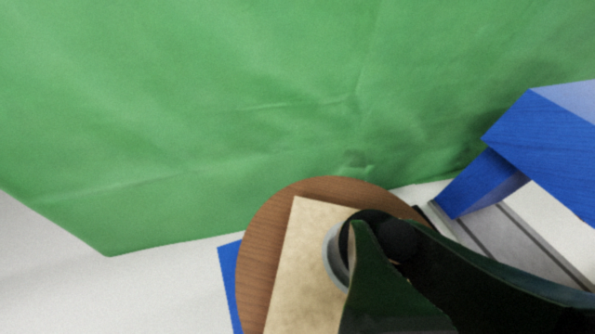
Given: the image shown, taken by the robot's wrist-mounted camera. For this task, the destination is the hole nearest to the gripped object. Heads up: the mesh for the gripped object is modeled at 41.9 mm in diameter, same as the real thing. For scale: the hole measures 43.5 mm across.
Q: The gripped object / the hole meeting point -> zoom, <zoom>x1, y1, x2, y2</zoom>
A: <zoom>300, 180, 450, 330</zoom>
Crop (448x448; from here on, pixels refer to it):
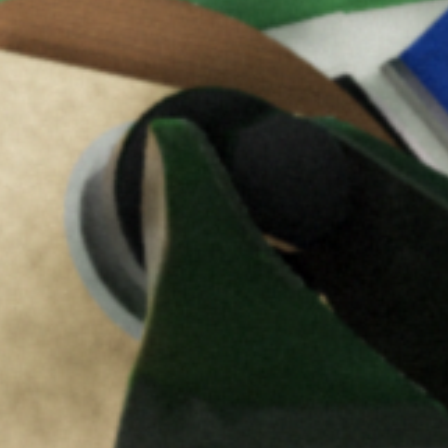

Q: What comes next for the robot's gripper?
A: Tilt the gripped object's upper end 5 deg to the right and 15 deg toward the top of the picture, pivoting on its leading end. Shift the gripped object 3 mm to the left and 2 mm toward the bottom of the picture. Then slide it straight in.

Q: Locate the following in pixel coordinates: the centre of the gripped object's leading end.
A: (203, 205)

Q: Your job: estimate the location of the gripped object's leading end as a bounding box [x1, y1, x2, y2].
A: [101, 104, 306, 321]

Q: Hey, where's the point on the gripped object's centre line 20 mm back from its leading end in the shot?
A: (237, 193)

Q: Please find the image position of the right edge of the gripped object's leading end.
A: (305, 209)

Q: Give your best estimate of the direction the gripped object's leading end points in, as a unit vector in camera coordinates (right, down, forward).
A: [-0.02, 0.44, 0.90]

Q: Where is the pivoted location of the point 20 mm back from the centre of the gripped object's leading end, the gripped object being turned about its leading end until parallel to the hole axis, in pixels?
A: (241, 164)

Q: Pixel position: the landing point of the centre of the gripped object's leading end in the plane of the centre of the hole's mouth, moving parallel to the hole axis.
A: (192, 217)
